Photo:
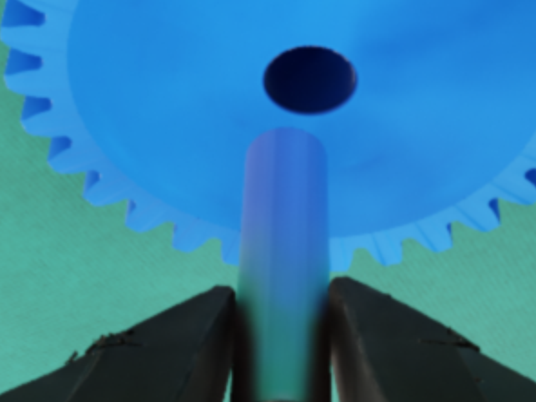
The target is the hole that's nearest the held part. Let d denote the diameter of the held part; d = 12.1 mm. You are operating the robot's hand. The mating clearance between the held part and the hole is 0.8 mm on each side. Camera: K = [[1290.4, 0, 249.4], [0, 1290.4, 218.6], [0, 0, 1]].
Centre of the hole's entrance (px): (310, 81)
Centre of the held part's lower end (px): (286, 158)
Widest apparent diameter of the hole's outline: 88 px
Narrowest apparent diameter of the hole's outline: 65 px
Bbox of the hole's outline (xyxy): [266, 48, 354, 113]
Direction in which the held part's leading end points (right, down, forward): [0.04, -0.64, 0.77]
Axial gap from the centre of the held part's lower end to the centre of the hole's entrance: 19 mm
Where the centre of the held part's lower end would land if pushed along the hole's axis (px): (288, 73)
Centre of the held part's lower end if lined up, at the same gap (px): (309, 167)

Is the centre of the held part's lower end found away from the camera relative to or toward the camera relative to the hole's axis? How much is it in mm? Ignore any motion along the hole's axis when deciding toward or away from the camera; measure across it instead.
Toward, 2 mm

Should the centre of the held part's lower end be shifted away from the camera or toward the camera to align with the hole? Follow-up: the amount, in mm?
Away, 2 mm

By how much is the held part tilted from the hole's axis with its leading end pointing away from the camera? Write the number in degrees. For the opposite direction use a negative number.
9

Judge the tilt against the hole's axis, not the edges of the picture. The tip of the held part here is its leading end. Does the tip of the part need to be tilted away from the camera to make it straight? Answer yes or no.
no
